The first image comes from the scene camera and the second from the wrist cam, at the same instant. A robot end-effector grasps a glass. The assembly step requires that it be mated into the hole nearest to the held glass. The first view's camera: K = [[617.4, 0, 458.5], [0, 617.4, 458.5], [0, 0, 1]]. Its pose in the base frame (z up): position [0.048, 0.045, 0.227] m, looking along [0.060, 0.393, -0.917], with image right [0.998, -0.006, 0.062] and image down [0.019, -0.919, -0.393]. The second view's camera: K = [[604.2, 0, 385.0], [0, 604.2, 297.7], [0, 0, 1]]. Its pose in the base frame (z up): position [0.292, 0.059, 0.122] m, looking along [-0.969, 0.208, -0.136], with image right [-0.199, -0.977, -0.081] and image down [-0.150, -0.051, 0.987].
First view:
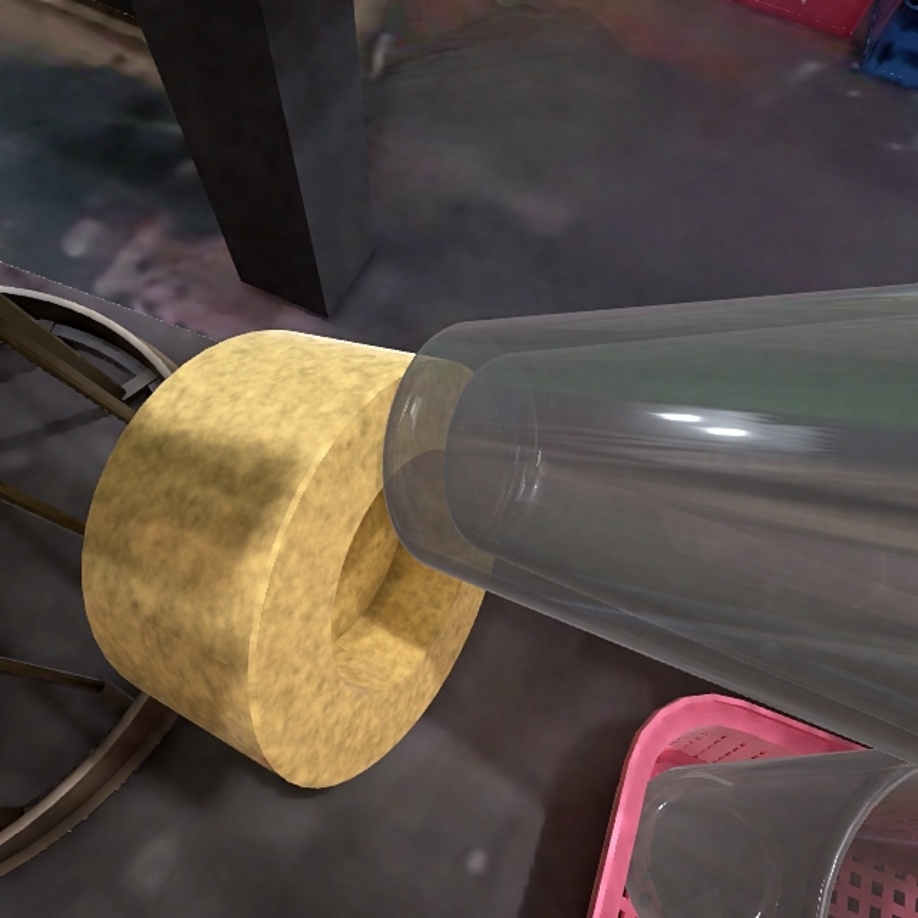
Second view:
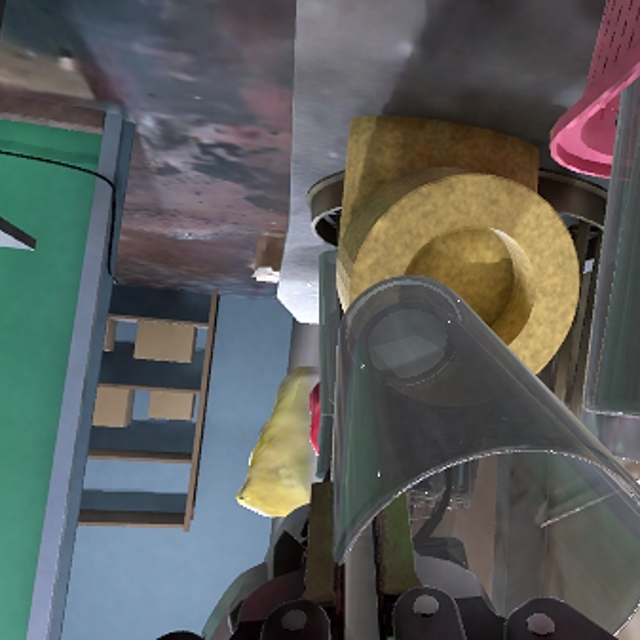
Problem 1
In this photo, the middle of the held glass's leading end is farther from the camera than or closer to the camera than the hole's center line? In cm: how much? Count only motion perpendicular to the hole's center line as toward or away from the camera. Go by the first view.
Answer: 0.86 cm closer
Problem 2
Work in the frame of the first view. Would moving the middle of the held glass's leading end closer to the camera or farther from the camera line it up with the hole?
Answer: farther
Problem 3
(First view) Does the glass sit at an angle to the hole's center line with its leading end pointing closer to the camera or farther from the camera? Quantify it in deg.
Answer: 7° farther
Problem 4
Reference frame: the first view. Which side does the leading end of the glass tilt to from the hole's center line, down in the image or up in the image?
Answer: down
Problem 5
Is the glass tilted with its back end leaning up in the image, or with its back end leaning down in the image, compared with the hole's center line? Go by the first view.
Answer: up
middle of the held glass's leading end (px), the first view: (458, 446)
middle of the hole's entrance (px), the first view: (414, 571)
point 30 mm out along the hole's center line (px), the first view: (533, 615)
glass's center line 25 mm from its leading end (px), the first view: (563, 462)
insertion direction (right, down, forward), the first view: [-0.86, -0.23, 0.45]
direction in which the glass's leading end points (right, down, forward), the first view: [-0.83, -0.14, 0.54]
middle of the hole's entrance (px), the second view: (468, 296)
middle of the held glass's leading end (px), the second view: (404, 336)
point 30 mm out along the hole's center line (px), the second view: (494, 318)
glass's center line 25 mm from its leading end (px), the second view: (416, 367)
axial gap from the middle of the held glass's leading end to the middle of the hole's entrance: 0.56 cm
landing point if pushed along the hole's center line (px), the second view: (401, 332)
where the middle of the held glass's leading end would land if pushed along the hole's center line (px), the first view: (436, 441)
